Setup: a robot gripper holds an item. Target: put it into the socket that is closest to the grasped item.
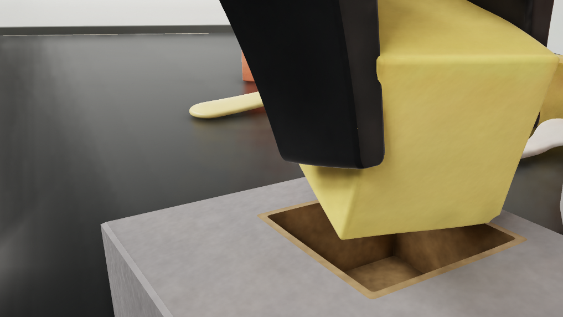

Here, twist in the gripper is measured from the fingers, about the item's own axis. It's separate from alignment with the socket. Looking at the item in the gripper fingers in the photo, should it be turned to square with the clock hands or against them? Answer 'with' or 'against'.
against

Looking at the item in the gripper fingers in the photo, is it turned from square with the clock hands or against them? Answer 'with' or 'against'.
with

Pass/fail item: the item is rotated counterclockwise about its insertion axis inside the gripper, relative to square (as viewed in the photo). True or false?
False

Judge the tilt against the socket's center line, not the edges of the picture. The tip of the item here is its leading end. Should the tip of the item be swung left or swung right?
It should be swung right.

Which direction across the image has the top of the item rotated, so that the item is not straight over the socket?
Right

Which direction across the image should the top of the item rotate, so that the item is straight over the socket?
Left

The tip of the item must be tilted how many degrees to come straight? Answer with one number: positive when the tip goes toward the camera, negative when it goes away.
+14°

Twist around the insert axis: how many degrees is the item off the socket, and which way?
12°, clockwise

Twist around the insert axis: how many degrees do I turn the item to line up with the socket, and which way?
12°, counterclockwise

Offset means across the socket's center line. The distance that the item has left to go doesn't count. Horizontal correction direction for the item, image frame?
right

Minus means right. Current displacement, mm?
0.8 mm
